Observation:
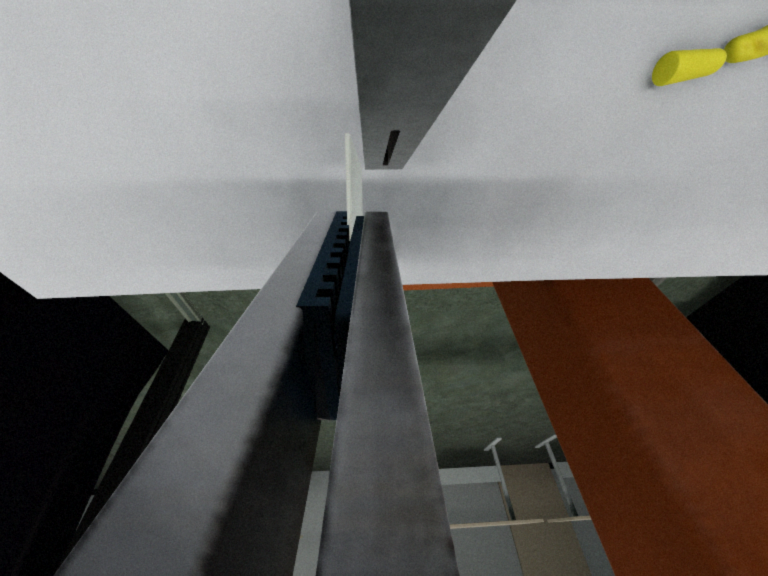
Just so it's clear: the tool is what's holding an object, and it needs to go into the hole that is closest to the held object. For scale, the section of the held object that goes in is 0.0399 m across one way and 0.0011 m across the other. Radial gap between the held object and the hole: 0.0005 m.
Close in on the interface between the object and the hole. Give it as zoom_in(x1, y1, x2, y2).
zoom_in(270, 50, 460, 240)
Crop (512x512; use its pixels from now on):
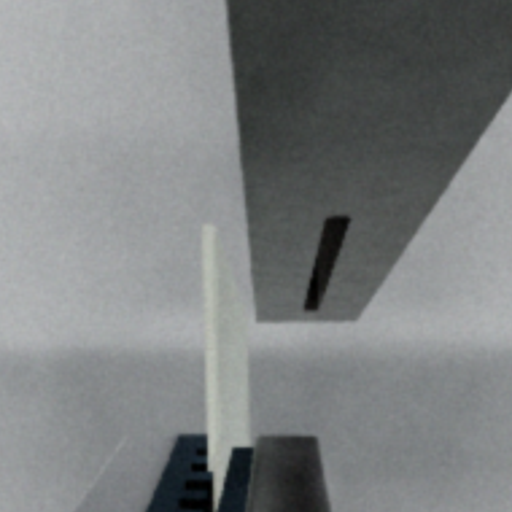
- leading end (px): (230, 278)
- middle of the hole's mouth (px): (321, 275)
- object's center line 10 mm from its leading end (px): (232, 383)
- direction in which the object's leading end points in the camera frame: [0.01, -0.96, -0.26]
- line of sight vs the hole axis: 78°
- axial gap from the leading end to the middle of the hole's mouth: 0.9 mm
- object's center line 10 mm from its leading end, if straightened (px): (234, 383)
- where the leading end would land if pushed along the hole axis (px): (230, 268)
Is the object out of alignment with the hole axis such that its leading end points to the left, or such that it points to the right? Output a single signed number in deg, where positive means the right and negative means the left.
1
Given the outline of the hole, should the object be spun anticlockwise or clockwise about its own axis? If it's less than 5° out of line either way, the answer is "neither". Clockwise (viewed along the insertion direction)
neither
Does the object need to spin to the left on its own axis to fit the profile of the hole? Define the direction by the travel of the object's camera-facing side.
no
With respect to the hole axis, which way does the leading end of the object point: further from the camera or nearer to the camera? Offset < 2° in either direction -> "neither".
neither
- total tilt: 2°
